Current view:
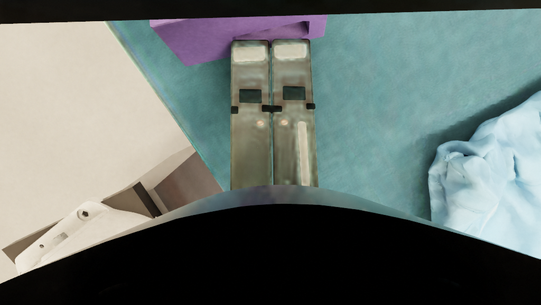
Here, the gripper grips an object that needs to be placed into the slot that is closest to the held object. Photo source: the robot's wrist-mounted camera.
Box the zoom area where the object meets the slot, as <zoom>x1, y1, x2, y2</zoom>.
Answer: <zoom>180, 0, 400, 220</zoom>
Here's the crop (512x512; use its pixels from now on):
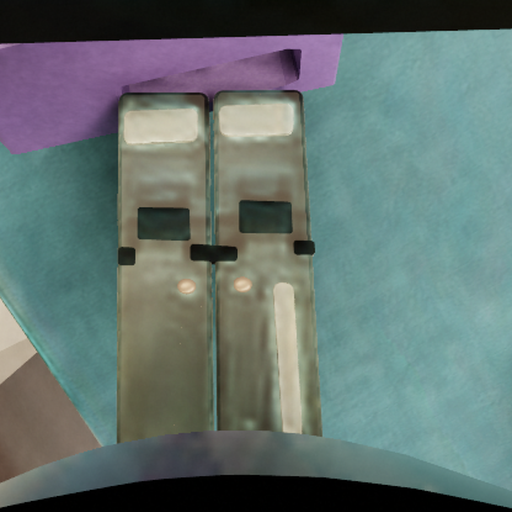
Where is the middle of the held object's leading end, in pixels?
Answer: (210, 102)
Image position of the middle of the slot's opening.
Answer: (209, 85)
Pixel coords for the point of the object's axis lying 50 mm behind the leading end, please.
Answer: (212, 251)
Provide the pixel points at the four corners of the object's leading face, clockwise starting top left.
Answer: (119, 89), (301, 86), (295, 115), (127, 118)
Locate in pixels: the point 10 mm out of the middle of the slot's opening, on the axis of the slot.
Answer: (214, 113)
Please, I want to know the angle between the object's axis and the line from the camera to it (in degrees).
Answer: 55.9 degrees
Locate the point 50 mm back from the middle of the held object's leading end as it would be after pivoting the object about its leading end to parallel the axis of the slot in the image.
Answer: (238, 248)
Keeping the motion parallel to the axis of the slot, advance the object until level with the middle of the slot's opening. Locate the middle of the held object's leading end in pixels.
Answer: (208, 90)
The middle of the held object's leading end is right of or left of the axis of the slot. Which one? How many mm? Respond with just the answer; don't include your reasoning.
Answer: left, 1 mm
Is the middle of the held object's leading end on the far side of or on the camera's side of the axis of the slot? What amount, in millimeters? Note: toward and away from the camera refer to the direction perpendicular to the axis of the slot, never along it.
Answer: far side, 2 mm
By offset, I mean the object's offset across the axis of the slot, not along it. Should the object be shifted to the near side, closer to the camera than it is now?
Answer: Yes
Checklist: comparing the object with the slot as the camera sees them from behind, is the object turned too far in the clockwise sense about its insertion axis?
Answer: Yes
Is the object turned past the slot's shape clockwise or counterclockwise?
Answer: clockwise
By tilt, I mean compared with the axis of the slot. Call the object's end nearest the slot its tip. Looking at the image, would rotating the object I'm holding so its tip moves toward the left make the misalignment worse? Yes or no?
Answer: No
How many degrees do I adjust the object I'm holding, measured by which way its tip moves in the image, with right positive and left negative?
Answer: -8.9°
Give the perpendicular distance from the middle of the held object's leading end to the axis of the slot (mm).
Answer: 2 mm
